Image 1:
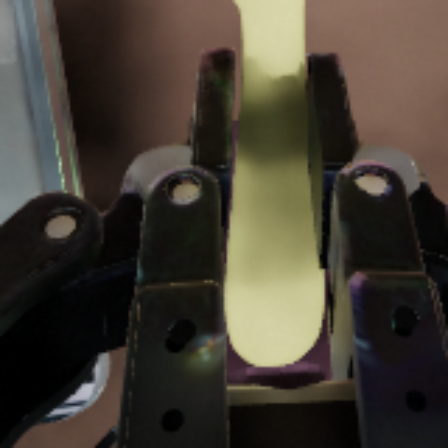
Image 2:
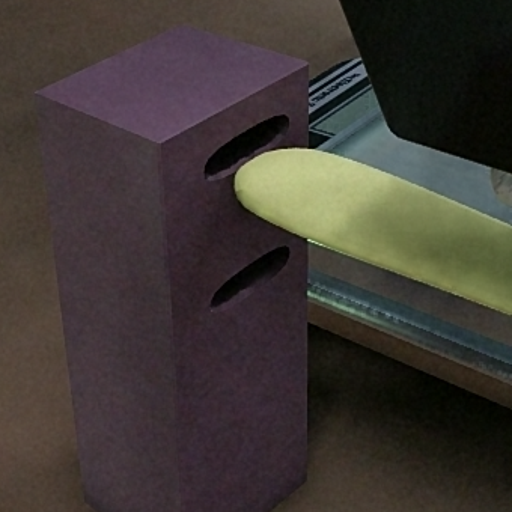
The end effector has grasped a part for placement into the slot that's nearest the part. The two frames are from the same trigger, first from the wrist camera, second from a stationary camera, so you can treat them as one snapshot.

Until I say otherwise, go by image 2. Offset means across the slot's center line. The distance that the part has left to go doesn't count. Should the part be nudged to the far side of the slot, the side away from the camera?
No

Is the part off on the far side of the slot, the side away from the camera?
Yes

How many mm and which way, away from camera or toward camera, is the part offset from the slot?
2.1 mm away from the camera.

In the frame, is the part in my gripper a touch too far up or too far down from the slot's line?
down

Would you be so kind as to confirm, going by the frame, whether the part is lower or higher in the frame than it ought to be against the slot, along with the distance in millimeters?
Lower, 3.1 mm

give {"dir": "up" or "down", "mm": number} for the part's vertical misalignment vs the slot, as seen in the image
{"dir": "down", "mm": 3.1}
